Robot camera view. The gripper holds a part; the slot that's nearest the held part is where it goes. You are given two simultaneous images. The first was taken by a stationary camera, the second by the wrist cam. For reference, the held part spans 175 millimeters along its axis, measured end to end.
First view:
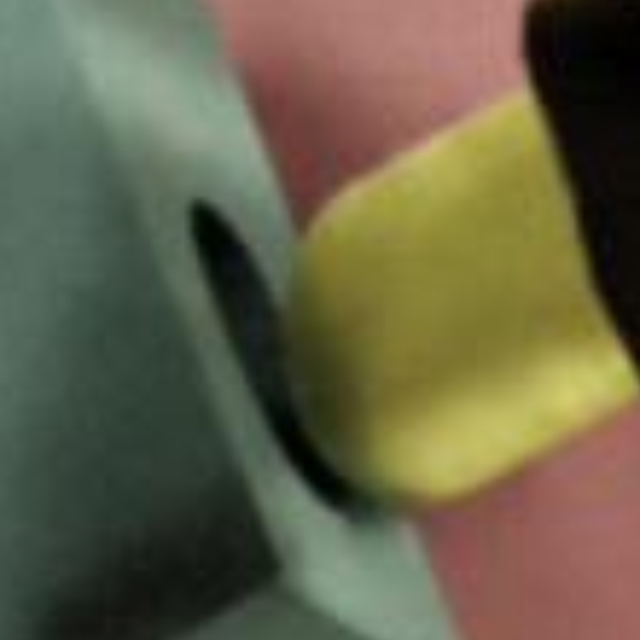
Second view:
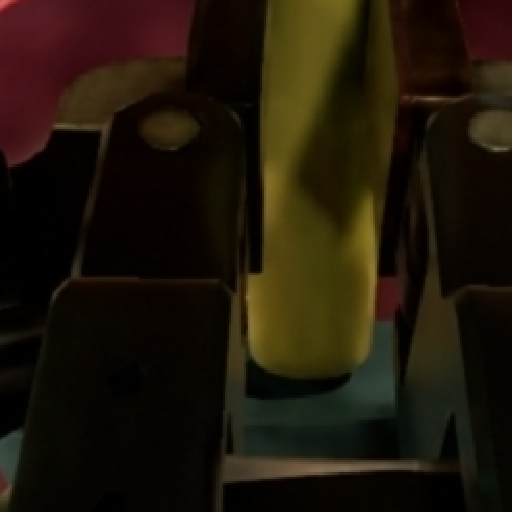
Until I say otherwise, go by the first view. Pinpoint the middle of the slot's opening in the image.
[268, 354]
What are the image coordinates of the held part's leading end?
[298, 399]
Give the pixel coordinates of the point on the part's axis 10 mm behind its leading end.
[442, 319]
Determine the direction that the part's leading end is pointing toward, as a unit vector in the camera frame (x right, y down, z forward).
[-0.78, 0.44, 0.46]
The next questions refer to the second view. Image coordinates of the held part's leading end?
[309, 372]
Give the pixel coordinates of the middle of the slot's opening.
[288, 376]
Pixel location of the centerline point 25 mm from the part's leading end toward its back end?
[311, 275]
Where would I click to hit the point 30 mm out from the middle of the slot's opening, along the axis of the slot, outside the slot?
[267, 250]
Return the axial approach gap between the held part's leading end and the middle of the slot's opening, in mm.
0.7
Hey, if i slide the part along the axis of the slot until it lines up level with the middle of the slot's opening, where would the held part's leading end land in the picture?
[309, 374]
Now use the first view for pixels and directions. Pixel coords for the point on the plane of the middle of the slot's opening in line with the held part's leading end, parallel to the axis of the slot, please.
[288, 406]
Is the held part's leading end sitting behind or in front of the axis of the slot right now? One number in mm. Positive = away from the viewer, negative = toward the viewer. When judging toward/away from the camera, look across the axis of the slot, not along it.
-1.9
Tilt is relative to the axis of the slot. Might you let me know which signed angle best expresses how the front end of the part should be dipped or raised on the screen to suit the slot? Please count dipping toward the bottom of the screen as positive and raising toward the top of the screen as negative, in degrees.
+3°
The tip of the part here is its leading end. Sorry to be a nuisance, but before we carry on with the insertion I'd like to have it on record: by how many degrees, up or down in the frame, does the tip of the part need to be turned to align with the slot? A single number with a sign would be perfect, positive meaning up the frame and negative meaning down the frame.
-3°
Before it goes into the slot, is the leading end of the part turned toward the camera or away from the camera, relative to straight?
away
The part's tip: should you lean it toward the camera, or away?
toward
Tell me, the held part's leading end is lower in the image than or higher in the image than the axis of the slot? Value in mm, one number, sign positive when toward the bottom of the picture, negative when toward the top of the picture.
3.0
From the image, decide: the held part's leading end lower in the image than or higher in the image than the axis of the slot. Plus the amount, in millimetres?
3.0 mm lower
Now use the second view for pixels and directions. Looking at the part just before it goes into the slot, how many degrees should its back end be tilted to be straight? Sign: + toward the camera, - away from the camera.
-4°
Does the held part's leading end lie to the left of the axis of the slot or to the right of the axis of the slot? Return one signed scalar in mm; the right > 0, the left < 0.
3.6
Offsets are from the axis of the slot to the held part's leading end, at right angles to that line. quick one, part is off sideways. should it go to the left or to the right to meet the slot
to the left
